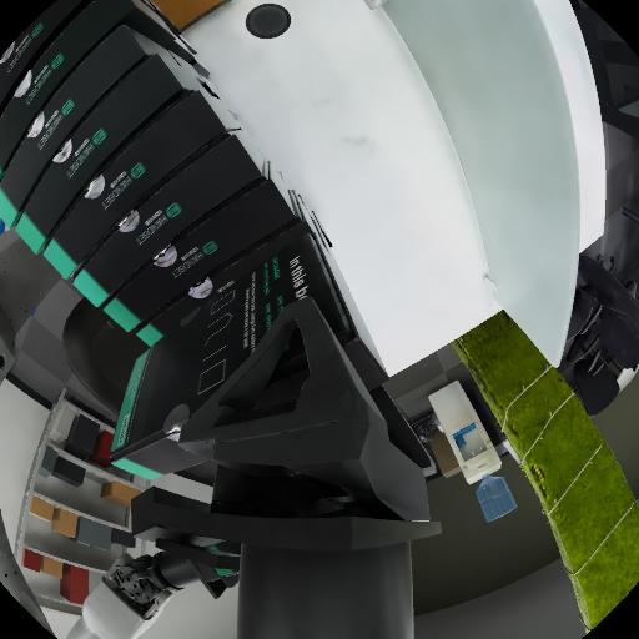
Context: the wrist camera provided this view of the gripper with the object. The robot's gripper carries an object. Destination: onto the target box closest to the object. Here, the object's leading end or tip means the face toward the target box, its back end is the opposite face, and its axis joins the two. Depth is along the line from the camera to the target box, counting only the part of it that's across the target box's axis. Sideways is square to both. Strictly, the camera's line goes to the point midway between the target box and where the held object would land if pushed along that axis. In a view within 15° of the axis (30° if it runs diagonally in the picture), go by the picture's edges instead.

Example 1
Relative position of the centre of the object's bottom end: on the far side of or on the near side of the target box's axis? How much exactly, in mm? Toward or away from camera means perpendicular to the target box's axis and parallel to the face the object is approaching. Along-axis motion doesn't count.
far side, 1.7 mm
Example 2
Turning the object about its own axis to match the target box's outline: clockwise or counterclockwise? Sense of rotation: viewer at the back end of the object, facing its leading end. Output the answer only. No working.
clockwise
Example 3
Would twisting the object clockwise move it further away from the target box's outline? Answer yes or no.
No
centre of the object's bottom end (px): (220, 318)
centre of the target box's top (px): (216, 296)
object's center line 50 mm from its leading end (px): (215, 364)
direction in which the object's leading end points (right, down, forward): [-0.18, -0.63, 0.76]
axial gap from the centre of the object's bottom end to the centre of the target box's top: 25.5 mm
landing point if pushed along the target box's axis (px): (223, 299)
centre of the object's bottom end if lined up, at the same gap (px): (212, 314)
